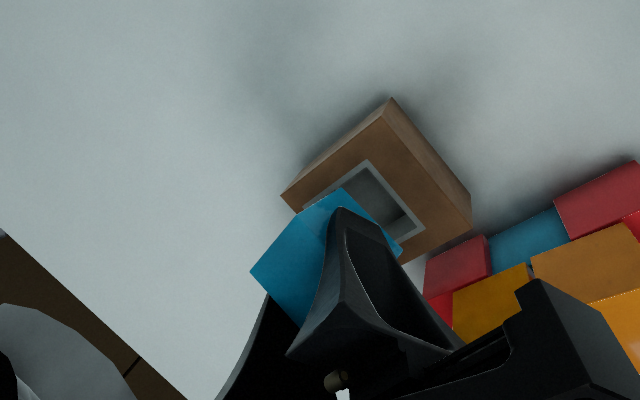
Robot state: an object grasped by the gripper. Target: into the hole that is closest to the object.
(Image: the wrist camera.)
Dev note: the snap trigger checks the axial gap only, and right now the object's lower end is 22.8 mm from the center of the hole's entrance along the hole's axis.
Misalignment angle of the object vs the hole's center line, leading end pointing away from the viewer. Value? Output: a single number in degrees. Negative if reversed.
4
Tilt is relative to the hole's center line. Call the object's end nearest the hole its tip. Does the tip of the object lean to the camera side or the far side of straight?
It leans to the far side, by 4°.
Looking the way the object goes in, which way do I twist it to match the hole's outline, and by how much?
Clockwise, 12°
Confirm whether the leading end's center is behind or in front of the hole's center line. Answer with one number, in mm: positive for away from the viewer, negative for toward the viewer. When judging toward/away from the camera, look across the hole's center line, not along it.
2.1
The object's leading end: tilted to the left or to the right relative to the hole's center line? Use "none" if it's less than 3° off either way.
Right
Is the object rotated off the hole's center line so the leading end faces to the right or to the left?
Right
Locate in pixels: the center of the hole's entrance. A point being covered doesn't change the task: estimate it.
(361,217)
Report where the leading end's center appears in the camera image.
(346,243)
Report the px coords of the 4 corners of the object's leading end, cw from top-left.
(341,186), (404,249), (351,295), (297,237)
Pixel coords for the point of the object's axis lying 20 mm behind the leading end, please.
(326,261)
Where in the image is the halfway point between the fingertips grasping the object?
(323,249)
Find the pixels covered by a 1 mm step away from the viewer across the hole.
1.6
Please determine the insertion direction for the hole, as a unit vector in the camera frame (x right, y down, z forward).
[0.29, -0.46, 0.84]
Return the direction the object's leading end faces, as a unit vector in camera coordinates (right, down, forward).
[0.48, -0.30, 0.83]
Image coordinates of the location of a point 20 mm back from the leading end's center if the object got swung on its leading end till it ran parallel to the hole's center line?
(335,268)
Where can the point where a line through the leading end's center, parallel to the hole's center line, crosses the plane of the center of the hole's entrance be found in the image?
(356,219)
